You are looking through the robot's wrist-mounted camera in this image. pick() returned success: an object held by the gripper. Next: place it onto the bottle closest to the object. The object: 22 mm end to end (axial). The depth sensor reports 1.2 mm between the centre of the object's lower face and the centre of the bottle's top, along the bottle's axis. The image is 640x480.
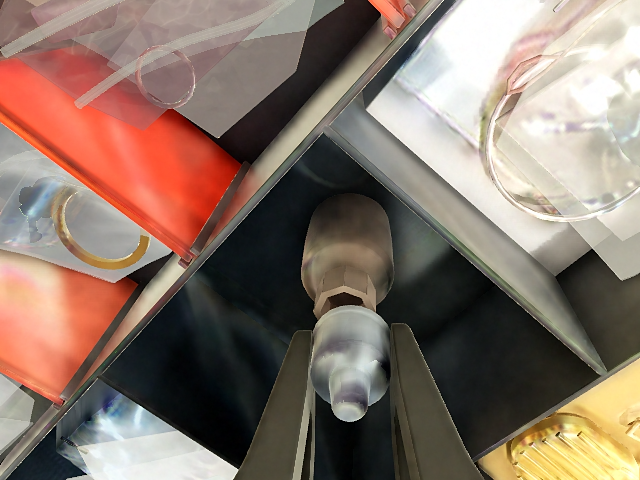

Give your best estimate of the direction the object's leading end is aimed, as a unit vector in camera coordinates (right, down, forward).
[0.07, -0.40, 0.91]
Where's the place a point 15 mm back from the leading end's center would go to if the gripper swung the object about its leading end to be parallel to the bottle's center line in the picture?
[349, 390]
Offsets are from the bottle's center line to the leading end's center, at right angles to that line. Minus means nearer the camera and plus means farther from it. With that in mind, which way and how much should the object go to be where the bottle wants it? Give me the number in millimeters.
-6 mm
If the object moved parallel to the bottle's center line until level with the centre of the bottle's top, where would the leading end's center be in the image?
[352, 336]
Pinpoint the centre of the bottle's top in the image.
[344, 312]
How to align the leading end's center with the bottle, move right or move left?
Left
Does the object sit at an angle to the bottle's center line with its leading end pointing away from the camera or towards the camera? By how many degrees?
4 degrees away
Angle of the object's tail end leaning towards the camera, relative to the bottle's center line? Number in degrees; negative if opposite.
+4
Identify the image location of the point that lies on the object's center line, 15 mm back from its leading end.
[350, 385]
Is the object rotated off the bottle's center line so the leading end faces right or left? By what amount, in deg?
1 degree left
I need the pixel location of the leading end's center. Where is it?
[352, 339]
